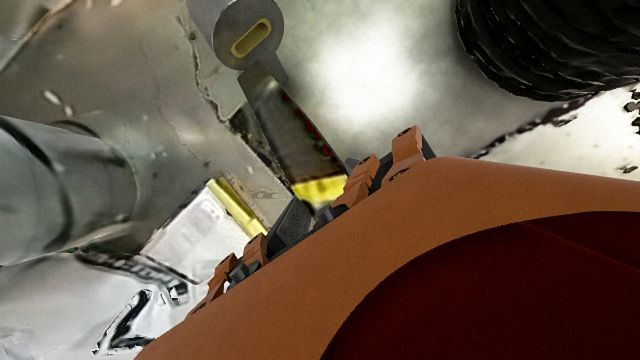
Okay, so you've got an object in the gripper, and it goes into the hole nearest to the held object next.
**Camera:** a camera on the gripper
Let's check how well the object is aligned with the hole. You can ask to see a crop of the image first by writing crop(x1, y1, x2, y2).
crop(180, 0, 360, 180)
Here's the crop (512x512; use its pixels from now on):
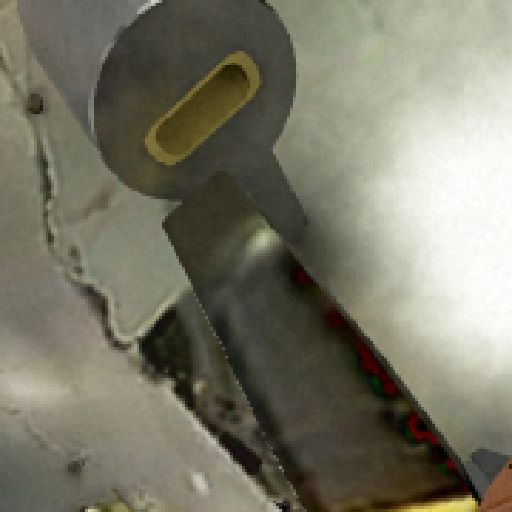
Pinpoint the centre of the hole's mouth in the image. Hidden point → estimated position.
(203, 111)
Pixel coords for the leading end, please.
(200, 204)
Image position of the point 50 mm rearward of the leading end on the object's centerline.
(282, 332)
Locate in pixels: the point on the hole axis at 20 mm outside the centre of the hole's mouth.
(241, 168)
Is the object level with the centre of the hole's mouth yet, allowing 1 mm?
no
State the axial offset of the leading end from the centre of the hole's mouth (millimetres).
12.0 mm
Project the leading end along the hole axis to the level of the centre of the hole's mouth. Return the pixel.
(179, 173)
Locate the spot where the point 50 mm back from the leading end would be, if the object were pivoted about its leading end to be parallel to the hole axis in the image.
(288, 337)
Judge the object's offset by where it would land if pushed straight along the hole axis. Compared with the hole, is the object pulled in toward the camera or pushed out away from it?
Pushed out
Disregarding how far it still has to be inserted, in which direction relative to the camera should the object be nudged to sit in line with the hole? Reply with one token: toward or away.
toward
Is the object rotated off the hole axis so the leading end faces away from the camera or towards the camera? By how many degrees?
away, 5.7°
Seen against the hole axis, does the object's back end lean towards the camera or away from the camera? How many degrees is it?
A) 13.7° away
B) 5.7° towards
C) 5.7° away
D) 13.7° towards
B
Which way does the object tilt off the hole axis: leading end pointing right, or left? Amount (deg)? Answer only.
right, 0.6°
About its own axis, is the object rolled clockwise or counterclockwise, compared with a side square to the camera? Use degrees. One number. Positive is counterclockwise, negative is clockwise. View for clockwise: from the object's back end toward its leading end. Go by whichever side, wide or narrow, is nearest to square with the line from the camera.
10.3
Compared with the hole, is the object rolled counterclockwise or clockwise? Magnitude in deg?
clockwise, 0.1°
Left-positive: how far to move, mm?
-16.1 mm
